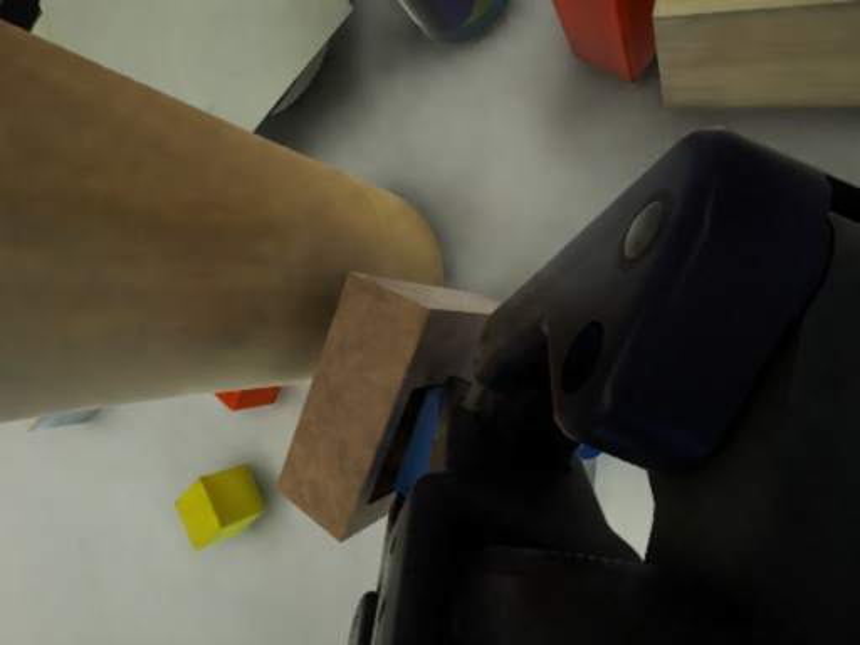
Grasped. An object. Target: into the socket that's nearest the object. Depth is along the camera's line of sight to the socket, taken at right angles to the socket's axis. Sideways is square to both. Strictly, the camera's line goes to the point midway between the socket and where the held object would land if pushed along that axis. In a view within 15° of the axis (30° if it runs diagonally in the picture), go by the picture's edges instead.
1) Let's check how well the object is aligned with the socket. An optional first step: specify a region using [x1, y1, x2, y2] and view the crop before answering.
[330, 320, 580, 570]
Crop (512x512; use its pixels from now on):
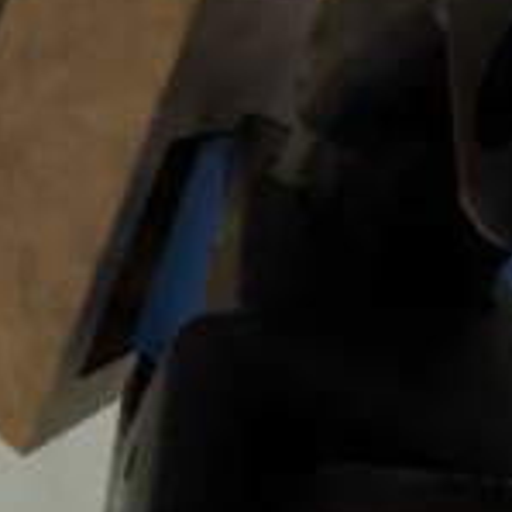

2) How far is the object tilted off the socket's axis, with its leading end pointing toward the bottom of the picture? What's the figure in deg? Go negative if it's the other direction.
-2

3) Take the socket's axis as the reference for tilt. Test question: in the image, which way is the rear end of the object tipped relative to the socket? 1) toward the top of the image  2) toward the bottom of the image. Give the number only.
2

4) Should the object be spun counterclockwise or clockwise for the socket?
Clockwise

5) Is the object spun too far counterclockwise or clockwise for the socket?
Counterclockwise

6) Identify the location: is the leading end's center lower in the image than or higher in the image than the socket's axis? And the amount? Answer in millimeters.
4.5 mm higher

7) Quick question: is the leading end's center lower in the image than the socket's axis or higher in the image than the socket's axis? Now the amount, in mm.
4.5 mm higher

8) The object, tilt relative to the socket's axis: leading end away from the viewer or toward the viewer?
away
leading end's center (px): (195, 232)
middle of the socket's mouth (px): (161, 249)
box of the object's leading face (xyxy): [124, 123, 262, 346]
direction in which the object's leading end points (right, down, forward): [-0.77, -0.40, 0.50]
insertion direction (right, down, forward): [-0.80, -0.39, 0.45]
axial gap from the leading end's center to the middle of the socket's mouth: 2.3 mm
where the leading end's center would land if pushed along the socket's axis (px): (182, 224)
